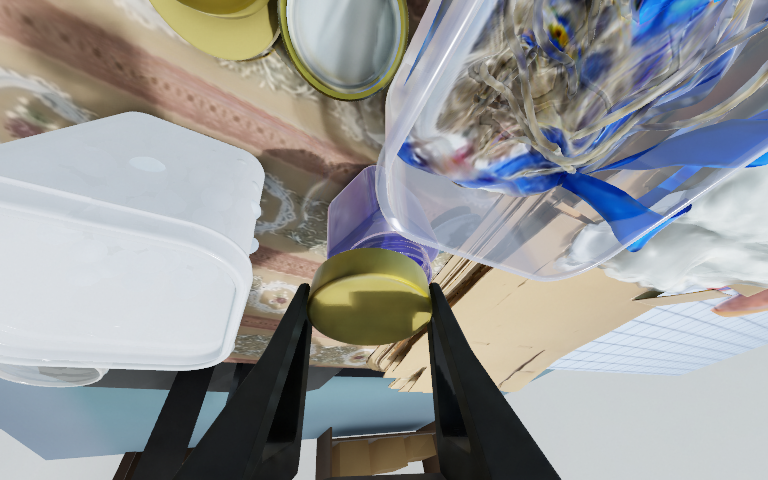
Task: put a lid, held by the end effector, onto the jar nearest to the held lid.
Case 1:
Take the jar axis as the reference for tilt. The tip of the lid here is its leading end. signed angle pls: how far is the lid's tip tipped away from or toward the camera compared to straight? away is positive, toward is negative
+2°

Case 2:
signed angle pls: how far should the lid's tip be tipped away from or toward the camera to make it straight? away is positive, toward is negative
-2°

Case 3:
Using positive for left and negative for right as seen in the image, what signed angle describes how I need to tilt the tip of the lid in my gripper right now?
7°

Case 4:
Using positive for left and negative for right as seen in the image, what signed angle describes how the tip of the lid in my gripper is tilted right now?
-7°

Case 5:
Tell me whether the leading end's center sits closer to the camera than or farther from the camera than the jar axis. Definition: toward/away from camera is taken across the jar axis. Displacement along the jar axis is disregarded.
closer

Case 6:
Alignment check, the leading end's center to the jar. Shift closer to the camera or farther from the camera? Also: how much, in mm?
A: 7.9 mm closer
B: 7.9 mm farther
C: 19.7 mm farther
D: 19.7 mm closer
C
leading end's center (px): (370, 289)
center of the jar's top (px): (390, 282)
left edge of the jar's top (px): (348, 290)
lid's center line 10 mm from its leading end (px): (370, 306)
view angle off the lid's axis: 52 deg
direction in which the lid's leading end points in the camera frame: [-0.03, -0.65, 0.76]
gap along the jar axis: 16.5 mm
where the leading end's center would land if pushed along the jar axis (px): (367, 264)
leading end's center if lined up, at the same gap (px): (395, 306)
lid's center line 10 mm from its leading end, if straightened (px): (372, 306)
